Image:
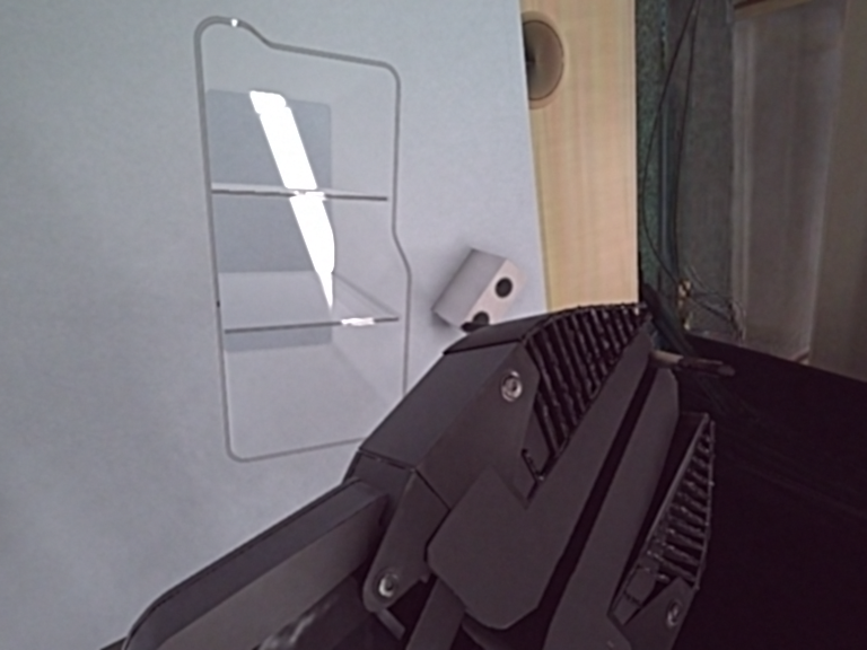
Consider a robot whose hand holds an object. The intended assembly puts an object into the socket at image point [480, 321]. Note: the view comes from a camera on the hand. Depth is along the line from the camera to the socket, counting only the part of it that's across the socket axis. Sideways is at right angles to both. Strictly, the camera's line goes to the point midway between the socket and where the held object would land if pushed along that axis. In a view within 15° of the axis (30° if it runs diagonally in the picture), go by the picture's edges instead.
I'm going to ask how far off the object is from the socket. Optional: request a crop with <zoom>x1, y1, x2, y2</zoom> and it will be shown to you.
<zoom>410, 250, 530, 370</zoom>
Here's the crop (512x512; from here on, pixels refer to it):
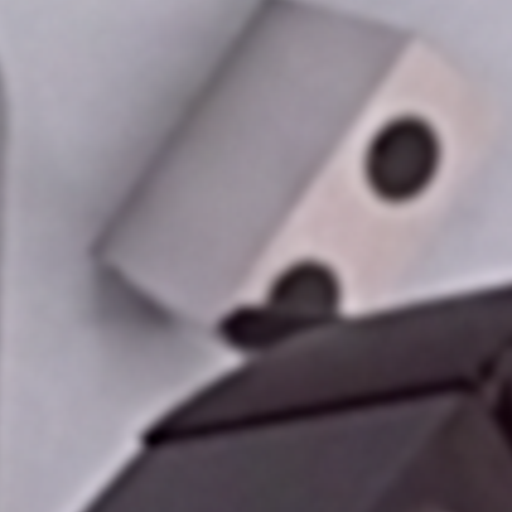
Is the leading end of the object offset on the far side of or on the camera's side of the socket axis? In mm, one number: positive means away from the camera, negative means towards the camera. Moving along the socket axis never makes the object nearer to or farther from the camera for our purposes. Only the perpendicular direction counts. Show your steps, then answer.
Leading end at [235, 325], socket at [303, 302]
Gap along the axis ≈ 0.7 mm
Pushed straight in, it lands at [232, 323]
Its miss has a component of 51.0 px towards the camera
Scale that way ≈ 6.6 px/mm
Offset = 51.0 / 6.6 = 7.7 mm
=> -7.7
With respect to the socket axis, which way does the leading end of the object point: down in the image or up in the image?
down
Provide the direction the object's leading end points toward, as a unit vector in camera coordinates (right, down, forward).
[-0.34, -0.07, 0.94]
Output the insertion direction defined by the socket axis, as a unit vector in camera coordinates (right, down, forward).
[-0.43, -0.28, 0.86]
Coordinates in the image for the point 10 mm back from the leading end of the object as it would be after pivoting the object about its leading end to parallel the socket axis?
[275, 349]
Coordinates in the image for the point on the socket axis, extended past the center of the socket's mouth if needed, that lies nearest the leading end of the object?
[305, 304]
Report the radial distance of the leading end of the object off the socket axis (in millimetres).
10.2
